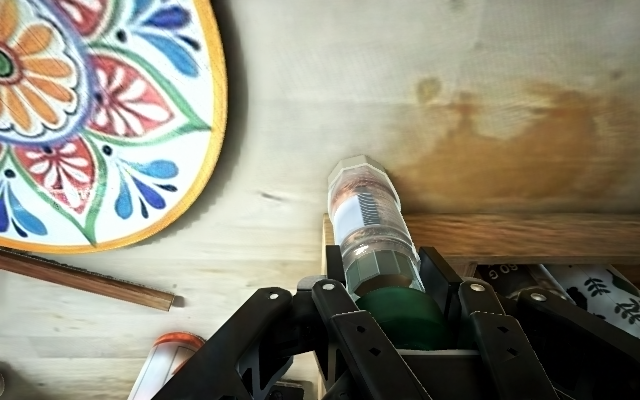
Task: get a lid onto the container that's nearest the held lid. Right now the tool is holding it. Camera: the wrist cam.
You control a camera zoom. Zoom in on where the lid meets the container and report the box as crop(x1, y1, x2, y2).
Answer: crop(350, 210, 520, 380)
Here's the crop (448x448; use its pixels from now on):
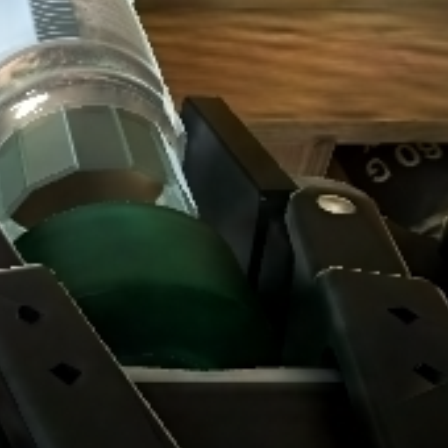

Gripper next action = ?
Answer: Swing the lid's tail end 5° further from the camera, pivoting on its leading end. Move the lid 2.7 mm further from the camera. Then guide it straight on.
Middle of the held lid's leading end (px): x=111, y=301
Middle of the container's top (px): x=95, y=237
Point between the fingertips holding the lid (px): x=71, y=139
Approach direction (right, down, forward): [-0.03, -0.52, 0.86]
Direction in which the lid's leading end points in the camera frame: [0.00, -0.45, 0.89]
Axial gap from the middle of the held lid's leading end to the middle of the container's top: 14.9 mm
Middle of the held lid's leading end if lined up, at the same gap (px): x=114, y=312
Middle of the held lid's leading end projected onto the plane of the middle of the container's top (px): x=92, y=226
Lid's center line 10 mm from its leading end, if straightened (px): x=125, y=359
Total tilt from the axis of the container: 5°
